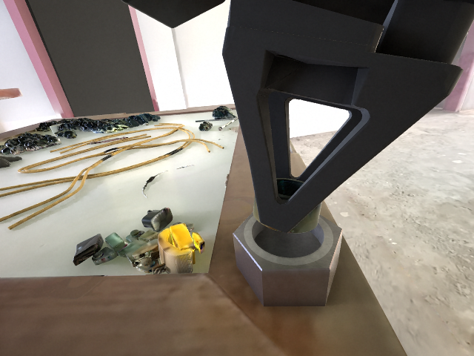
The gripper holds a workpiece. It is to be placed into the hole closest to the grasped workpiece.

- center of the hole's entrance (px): [286, 230]
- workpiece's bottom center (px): [284, 217]
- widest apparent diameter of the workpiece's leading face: 66 px
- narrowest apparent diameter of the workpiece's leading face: 29 px
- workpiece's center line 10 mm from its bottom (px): [286, 200]
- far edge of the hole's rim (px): [286, 210]
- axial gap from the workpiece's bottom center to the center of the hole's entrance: 4.3 mm
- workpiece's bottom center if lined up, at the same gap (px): [286, 224]
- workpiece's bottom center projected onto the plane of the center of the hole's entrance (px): [284, 223]
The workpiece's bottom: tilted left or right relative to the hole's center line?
left
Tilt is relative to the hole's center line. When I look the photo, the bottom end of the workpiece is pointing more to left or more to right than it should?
left
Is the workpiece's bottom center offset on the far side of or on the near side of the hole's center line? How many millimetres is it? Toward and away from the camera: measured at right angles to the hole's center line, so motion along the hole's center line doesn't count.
far side, 6.4 mm
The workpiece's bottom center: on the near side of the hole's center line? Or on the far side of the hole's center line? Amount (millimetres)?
far side, 6.4 mm
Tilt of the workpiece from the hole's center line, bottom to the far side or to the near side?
near side
